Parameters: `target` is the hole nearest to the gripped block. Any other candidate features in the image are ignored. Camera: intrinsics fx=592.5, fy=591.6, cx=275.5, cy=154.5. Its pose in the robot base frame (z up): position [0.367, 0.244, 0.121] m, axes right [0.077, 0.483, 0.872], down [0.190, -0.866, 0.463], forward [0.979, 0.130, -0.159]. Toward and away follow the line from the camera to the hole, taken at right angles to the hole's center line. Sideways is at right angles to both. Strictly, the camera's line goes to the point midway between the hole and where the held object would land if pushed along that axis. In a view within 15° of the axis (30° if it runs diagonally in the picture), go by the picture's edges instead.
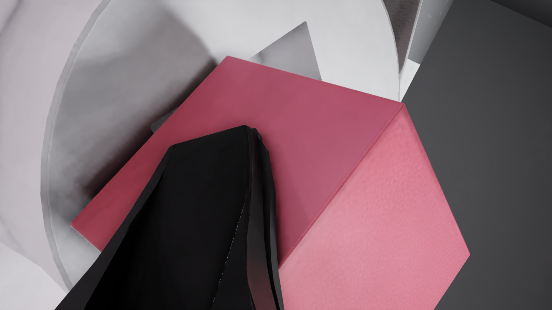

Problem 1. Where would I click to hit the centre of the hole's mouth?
[263, 151]

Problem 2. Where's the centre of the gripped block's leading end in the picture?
[211, 200]

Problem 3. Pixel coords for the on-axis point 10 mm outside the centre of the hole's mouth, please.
[284, 159]

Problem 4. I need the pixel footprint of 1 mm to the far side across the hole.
2.2

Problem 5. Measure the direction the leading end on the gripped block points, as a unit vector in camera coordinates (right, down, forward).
[-0.66, -0.27, 0.71]

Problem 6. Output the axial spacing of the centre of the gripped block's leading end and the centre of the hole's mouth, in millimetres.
7.3

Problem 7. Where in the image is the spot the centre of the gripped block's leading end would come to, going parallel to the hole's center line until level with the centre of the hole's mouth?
[196, 192]

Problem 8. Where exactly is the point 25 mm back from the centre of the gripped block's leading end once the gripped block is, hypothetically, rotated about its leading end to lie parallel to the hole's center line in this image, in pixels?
[268, 231]

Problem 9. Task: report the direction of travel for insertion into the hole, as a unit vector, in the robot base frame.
[0.58, 0.00, -0.82]

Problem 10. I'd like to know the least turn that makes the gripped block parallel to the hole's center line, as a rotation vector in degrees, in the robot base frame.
[0, 1, 0]

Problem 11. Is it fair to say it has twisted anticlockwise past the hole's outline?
Yes

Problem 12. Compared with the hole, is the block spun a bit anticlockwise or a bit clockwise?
anticlockwise

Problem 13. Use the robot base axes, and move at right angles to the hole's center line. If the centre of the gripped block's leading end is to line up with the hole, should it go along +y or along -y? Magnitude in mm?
21.9 mm +y

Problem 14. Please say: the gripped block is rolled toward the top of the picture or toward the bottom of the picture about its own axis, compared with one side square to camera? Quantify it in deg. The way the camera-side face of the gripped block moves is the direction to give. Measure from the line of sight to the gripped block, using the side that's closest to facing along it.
14.7 degrees up

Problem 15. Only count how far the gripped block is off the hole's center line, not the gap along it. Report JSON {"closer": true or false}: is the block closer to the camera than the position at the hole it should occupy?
{"closer": true}

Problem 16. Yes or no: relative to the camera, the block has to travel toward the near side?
No

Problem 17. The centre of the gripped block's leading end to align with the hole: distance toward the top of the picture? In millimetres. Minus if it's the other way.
20.2

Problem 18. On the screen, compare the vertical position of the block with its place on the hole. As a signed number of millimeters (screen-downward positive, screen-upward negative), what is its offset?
+20.2 mm

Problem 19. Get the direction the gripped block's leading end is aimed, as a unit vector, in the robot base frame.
[0.59, 0.00, -0.81]

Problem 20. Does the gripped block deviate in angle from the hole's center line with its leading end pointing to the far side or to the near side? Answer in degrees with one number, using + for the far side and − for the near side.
0.9

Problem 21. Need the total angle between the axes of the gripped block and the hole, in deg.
0.9
